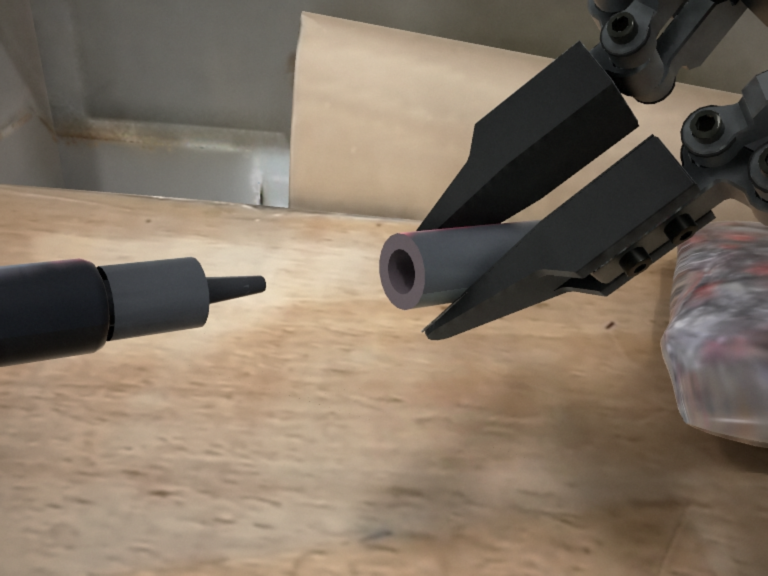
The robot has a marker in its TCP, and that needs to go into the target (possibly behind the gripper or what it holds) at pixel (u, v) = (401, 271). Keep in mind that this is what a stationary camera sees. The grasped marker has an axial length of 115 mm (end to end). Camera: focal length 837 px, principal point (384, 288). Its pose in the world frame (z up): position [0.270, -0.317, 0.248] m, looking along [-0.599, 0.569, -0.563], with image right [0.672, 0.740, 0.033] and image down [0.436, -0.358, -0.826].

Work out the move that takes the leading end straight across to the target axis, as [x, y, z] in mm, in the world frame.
[-3.4, -0.1, -3.1]
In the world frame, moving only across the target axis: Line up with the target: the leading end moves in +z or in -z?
-z
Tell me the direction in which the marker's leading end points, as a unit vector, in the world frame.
[0.17, 0.97, -0.19]
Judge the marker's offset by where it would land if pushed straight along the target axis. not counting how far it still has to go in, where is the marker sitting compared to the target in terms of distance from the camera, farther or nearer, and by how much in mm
nearer, 4.5 mm
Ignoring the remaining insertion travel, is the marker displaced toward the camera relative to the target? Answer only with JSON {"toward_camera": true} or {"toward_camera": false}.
{"toward_camera": true}
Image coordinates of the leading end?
(263, 283)
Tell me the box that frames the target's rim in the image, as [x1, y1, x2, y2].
[388, 249, 414, 294]
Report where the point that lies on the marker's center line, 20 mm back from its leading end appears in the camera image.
(149, 298)
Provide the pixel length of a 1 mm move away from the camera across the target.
2.9
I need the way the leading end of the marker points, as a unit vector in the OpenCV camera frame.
[0.82, -0.12, 0.56]
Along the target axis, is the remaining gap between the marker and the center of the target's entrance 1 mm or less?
no
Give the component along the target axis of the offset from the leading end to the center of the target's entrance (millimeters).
32.6
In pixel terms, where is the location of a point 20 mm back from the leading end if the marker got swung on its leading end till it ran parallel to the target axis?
(150, 297)
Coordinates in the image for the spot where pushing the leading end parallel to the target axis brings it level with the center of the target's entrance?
(414, 265)
